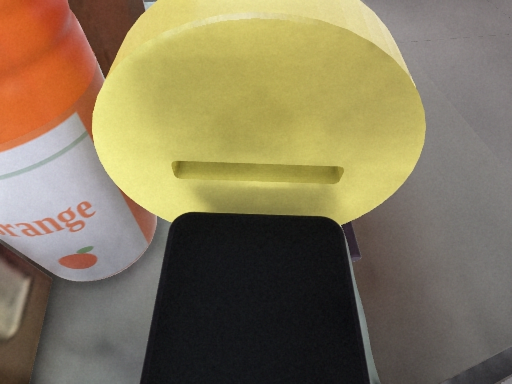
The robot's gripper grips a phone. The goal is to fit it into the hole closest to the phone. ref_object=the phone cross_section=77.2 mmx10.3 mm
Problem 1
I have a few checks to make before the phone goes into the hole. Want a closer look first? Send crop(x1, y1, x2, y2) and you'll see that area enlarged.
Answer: crop(110, 84, 410, 384)
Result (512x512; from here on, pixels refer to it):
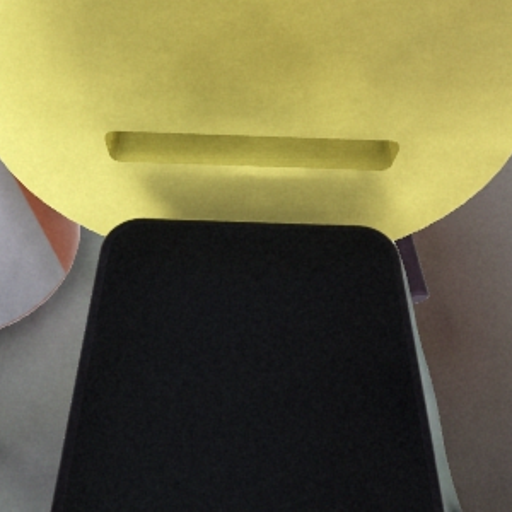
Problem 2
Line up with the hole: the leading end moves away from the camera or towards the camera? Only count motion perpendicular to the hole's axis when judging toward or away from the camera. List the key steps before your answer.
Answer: Leading end at (251, 227), hole at (252, 151)
Gap along the axis ≈ 19.2 mm
Pushed straight in, it lands at (251, 170)
Its miss has a component of 18.5 px away from the camera
Scale that way ≈ 2.13 px/mm
Offset = 18.5 / 2.13 = 8.7 mm
So: towards
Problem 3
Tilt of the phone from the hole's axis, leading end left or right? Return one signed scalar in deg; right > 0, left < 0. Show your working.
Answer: Leading end at (251, 227)
50 mm back along its center line: (250, 427)
If it were straight, that would be at (250, 427)
The difference has a component of 0.2 px right
At about 4.62 px/mm, that's 0.2 / 4.62 = 0.0 mm
Its rear end leans asin(0.0 / 50) = 0° that way
So: 0
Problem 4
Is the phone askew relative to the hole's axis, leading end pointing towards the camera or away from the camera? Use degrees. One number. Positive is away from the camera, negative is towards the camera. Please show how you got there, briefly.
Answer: Leading end at (251, 227)
50 mm back along its center line: (250, 427)
If it were straight, that would be at (250, 427)
The difference has a component of 0.1 px towards the camera
At about 0.88 px/mm, that's 0.1 / 0.88 = 0.1 mm
Its rear end leans asin(0.1 / 50) = 0° that way
So: 0
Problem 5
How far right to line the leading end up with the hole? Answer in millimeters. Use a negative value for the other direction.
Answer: 0.2
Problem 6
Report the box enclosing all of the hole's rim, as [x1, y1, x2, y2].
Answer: [102, 130, 402, 170]
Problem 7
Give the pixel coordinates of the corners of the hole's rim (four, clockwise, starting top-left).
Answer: (102, 130), (402, 141), (389, 170), (110, 161)
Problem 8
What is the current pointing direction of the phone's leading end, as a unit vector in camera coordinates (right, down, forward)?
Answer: [0.01, -0.82, 0.57]
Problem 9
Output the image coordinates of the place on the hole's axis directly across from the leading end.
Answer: (252, 210)
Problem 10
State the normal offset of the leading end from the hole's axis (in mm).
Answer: 8.7
